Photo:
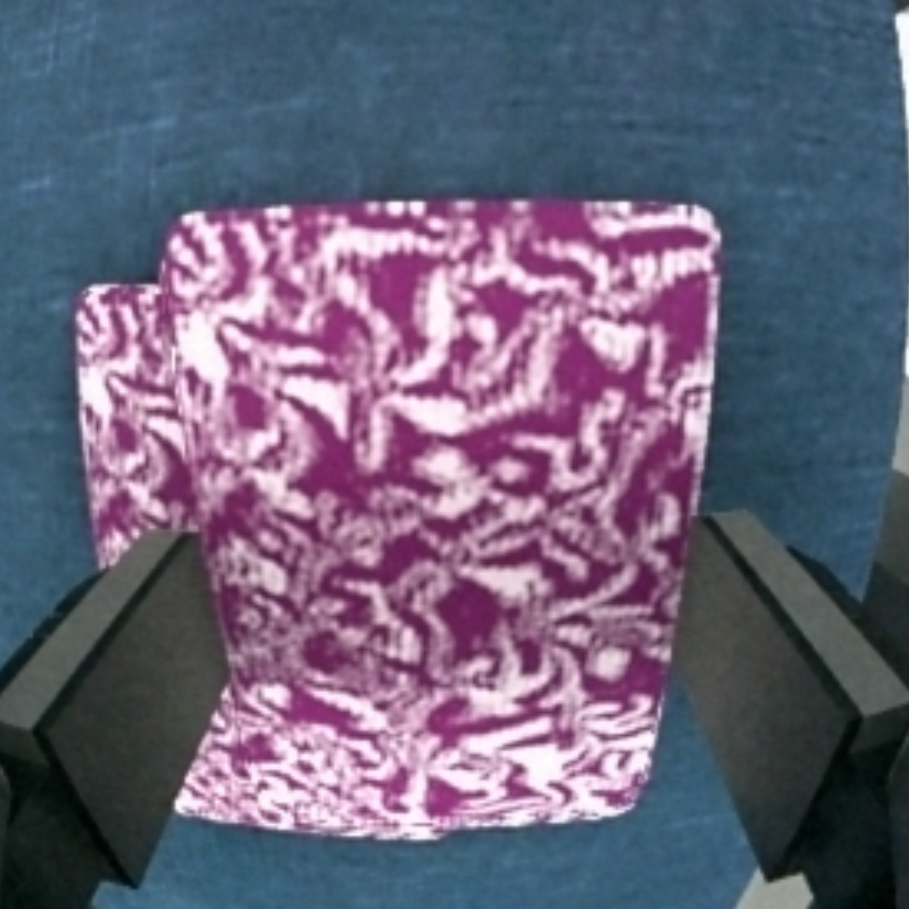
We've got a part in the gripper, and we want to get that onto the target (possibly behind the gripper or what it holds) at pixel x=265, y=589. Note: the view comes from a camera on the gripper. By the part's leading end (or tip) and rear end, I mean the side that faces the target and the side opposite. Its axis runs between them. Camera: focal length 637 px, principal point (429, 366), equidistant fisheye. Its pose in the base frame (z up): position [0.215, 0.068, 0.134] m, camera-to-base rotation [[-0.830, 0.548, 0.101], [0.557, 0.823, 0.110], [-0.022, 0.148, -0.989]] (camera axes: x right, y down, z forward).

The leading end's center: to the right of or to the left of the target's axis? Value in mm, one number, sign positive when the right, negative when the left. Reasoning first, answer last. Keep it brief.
Leading end at (448, 590), target at (265, 589)
Gap along the axis ≈ 12.9 mm
Pushed straight on, it lands at (447, 546)
Its miss has a component of 163.2 px to the right
Scale that way ≈ 6.97 px/mm
Offset = 163.2 / 6.97 = 23.4 mm
Final answer: +23.4

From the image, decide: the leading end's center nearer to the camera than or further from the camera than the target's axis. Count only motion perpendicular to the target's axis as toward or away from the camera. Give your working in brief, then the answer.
Leading end at (448, 590), target at (265, 589)
Gap along the axis ≈ 12.9 mm
Pushed straight on, it lands at (447, 546)
Its miss has a component of 94.3 px nearer to the camera
Scale that way ≈ 6.04 px/mm
Offset = 94.3 / 6.04 = 15.6 mm
Final answer: nearer

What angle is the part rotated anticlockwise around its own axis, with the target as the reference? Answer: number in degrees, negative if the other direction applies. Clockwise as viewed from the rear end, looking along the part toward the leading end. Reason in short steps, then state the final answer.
Across its leading end, its midline runs from (206, 585) to (689, 574)
Matched to the target, that would run from (204, 570) to (686, 588)
So it's rolled about 4° anticlockwise
Final answer: +4

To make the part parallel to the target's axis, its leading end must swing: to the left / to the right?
right

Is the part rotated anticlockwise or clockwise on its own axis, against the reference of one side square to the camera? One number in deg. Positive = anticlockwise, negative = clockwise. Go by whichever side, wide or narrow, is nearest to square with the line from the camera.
0

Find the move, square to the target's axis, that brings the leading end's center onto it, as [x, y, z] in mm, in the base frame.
[26.9, -8.3, 0.0]

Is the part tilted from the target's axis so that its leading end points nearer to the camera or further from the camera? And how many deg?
5° nearer

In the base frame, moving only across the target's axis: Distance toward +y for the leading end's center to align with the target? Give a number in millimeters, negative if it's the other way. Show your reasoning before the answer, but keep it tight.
Move to the right ≈ -23.4 mm, along [-0.63, 0.78, 0.00]
Move further from the camera ≈ 15.6 mm, along [0.78, 0.63, 0.00]
y: -23.4 × 0.78 + 15.6 × 0.63 = -8.4 mm
Final answer: -8.4

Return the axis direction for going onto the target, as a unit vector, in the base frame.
[0.00, 0.00, -1.00]

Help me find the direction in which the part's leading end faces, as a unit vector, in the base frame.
[-0.04, -0.08, -1.00]

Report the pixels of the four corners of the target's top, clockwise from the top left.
(74, 284), (481, 294), (445, 806), (136, 764)

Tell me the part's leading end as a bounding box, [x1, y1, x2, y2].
[160, 204, 689, 809]

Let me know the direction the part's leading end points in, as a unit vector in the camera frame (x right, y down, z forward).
[0.02, -0.24, 0.97]

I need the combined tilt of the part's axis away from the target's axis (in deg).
5
